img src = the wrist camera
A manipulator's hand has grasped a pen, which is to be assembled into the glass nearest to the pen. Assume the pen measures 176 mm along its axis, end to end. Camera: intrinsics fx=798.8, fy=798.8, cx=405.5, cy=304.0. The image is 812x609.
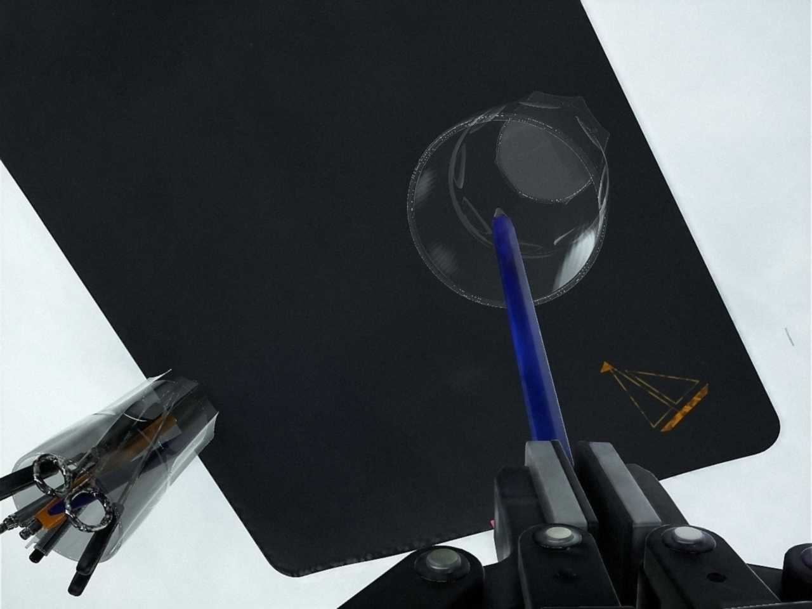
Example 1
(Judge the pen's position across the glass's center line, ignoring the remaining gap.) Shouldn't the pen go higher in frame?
No
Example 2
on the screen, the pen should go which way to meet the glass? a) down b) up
a
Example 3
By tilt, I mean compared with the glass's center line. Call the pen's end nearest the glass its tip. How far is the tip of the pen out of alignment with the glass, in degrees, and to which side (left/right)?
17 degrees, left
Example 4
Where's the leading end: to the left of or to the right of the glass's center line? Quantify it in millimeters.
1 mm left
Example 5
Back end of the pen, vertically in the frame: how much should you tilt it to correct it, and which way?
6°, up
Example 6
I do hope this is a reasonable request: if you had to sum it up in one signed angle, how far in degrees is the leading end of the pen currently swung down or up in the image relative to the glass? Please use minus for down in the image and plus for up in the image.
+6°
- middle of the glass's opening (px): (502, 215)
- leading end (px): (497, 206)
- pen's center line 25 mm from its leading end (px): (503, 234)
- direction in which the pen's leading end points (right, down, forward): [0.01, -0.50, 0.87]
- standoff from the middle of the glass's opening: 4 mm
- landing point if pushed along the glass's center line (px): (500, 203)
